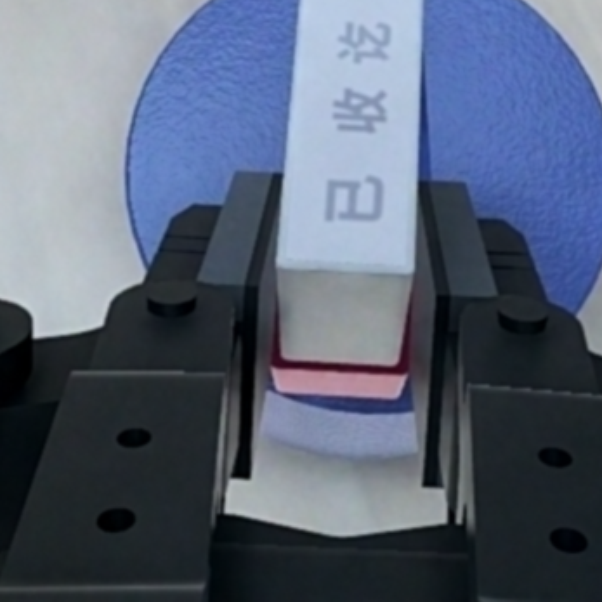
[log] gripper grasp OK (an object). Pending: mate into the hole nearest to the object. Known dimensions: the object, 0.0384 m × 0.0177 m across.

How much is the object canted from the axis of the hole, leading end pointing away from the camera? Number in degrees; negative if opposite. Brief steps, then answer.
If it were straight, the object would be seen about 18° from end-on
It's seen about 13° from end-on
Its top leans 18 - 13 = 5° closer to the camera, so its leading end points farther from the camera
So: 5
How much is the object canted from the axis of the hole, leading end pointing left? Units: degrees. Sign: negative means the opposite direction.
-1
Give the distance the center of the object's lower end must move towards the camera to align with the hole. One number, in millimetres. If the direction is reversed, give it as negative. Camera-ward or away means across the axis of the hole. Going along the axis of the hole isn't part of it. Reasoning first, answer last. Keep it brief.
Leading end at [345, 259], hole at [374, 152]
Gap along the axis ≈ 10.4 mm
Pushed straight in, it lands at [342, 280]
Its miss has a component of 131.8 px closer to the camera
Scale that way ≈ 5.93 px/mm
Offset = 131.8 / 5.93 = 22.2 mm
So: -22.2
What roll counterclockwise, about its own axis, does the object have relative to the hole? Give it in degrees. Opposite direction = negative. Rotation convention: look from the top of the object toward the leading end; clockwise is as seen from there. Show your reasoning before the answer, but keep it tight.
Across its leading end, its midline runs from [286, 256] to [404, 263]
Matched to the hole, that would run from [286, 261] to [404, 258]
So it's rolled about 5° clockwise
So: -5
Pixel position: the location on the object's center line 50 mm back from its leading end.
[352, 153]
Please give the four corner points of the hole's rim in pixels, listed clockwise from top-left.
[318, 48], [423, 48], [437, 267], [320, 268]
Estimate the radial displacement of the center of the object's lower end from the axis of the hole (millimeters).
22.3 mm
